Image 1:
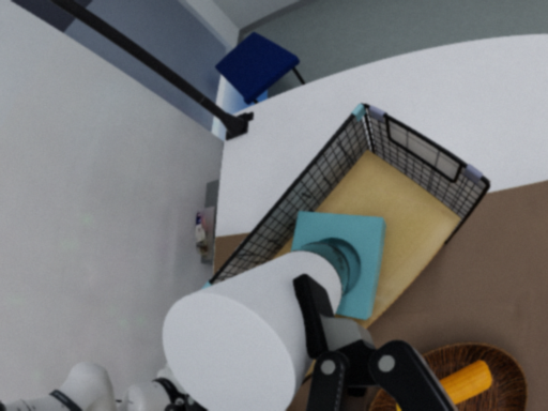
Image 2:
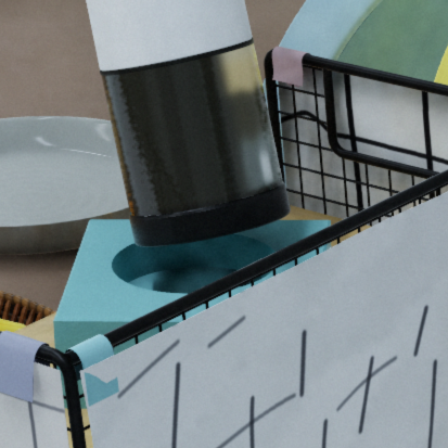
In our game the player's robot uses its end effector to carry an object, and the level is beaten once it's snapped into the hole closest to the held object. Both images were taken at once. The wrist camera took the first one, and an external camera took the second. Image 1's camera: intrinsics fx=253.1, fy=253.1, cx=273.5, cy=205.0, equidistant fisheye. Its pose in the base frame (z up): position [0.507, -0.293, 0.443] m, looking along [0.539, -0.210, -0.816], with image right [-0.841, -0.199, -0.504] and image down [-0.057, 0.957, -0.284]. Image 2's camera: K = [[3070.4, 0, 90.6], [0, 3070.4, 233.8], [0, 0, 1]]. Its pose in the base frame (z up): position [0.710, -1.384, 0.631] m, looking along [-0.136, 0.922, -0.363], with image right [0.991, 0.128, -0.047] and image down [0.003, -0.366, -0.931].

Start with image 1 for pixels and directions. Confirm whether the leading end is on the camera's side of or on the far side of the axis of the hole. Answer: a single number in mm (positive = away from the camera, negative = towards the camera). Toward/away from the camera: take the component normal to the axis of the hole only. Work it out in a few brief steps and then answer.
Image 1: leading end at (319, 271), hole at (330, 268)
Image 2: leading end at (212, 228), hole at (194, 261)
Let g be the gap along the axis, d the offset away from image 1's camera, and s the offset downward in image 1
s ≈ 5.6 mm
In image 1 it looks 10.0 mm out along the axis: 0.31 g + 0.95 d - 0.03 s = 10.0
In image 2 it looks 12.4 mm out along the axis: 0.93 g - 0.04 d + 0.37 s = 12.4
Solving: g = 11.4 mm, d = 7.0 mm
Answer: 7.0

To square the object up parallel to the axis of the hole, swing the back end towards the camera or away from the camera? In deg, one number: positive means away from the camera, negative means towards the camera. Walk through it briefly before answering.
Leading end at (319, 271)
50 mm back along its center line: (307, 284)
If it were straight, that would be at (298, 268)
The difference has a component of 10.8 px towards the camera
At about 1.12 px/mm, that's 10.8 / 1.12 = 9.6 mm
Its back end leans asin(9.6 / 50) = 11° that way, so its leading end points away from the camera
Answer: 11
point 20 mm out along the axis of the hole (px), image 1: (324, 266)
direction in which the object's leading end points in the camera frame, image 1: [0.36, 0.05, 0.93]
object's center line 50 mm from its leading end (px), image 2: (186, 101)
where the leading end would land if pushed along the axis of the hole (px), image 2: (213, 256)
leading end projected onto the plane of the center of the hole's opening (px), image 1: (323, 272)
